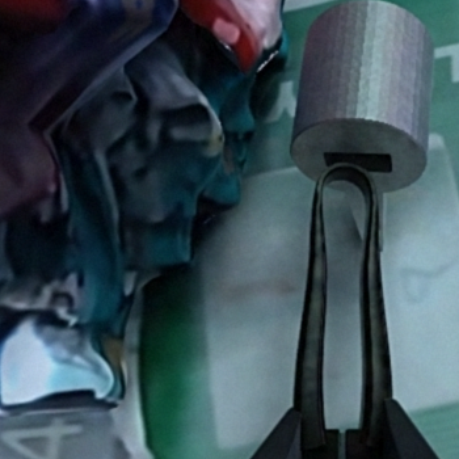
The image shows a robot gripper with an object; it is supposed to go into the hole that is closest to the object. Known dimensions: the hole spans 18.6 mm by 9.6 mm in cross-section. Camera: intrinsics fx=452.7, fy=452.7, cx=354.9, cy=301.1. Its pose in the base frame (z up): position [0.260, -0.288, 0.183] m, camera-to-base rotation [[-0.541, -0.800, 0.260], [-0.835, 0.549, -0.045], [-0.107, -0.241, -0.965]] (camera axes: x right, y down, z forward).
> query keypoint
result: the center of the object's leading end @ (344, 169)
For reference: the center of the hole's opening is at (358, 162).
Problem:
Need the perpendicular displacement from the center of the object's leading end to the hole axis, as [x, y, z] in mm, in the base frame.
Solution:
[-2.2, -2.8, 0.2]
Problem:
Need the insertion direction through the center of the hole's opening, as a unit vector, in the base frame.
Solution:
[0.78, -0.62, 0.00]
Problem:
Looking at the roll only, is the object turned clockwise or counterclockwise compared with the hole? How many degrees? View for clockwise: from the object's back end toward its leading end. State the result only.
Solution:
17° clockwise
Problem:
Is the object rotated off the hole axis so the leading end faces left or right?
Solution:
Left
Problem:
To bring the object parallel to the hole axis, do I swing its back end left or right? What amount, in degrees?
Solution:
5° left
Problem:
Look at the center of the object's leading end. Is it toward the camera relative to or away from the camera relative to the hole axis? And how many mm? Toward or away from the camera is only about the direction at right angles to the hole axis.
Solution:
1 mm away
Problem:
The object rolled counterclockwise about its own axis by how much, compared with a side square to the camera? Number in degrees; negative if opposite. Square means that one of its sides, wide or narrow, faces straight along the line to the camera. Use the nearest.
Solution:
-9
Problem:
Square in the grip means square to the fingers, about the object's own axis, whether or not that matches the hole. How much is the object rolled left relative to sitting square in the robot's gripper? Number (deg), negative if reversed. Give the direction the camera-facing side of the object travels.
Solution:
-10
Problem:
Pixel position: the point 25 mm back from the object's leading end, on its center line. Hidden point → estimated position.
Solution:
(344, 255)
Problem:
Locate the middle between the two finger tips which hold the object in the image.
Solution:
(342, 421)
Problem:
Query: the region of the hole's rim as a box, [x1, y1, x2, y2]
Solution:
[322, 152, 392, 172]
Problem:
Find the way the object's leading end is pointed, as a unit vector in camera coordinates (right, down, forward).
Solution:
[0.00, -0.97, 0.23]
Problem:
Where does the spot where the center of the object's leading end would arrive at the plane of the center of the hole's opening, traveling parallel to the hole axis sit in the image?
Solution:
(345, 162)
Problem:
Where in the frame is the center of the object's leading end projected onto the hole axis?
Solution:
(357, 169)
